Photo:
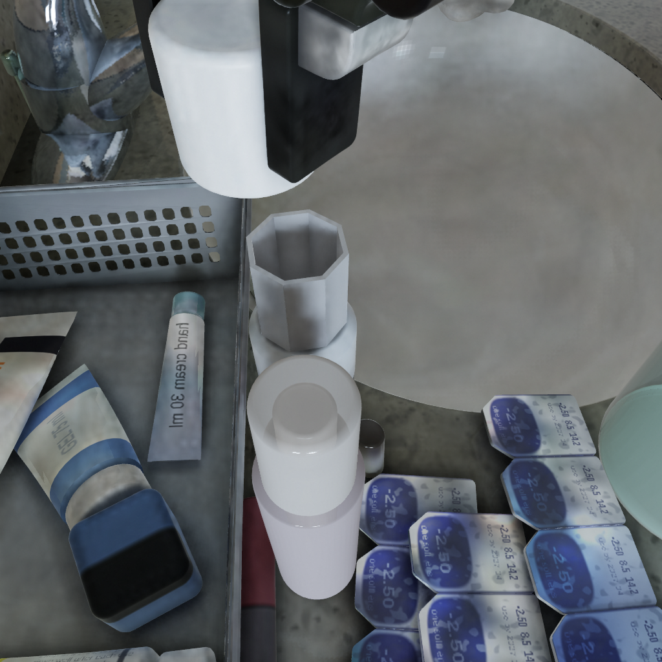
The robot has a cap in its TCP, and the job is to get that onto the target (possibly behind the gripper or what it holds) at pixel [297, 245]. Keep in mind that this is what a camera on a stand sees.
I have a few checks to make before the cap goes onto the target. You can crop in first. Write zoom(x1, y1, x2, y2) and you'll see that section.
zoom(40, 0, 430, 390)
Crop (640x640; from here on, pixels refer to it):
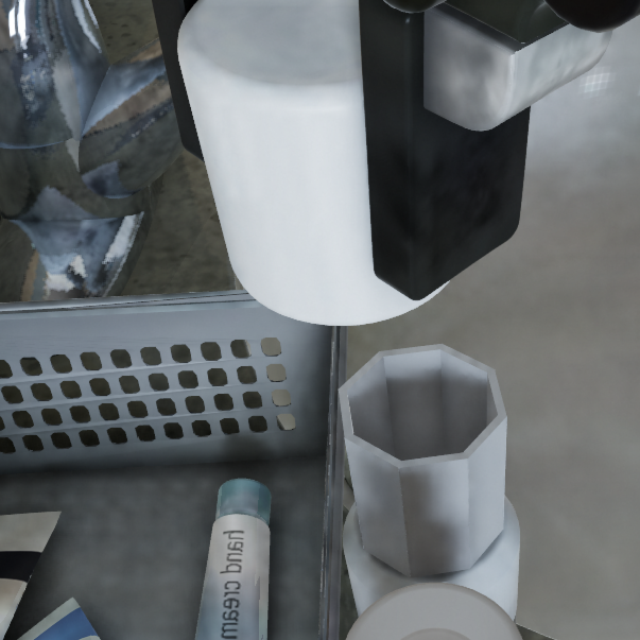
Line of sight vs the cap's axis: 51°

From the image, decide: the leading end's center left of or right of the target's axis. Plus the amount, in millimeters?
Left, 8.9 mm

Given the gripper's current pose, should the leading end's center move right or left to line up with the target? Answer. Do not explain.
Right
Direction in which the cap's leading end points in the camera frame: [0.00, 0.56, 0.83]
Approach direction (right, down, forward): [0.00, 0.58, 0.82]
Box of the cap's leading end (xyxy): [233, 182, 463, 331]
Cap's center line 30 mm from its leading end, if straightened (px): (322, 50)
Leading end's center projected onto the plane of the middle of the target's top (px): (366, 378)
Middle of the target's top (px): (421, 402)
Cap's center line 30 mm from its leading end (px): (322, 53)
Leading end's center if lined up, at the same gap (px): (413, 276)

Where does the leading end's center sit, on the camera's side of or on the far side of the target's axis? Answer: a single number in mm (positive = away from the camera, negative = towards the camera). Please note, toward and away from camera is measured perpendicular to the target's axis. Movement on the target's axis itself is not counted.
6.8

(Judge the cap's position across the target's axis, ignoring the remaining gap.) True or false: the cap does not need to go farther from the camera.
True
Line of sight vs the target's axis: 44°
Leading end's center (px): (349, 252)
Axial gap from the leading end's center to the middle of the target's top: 26.1 mm
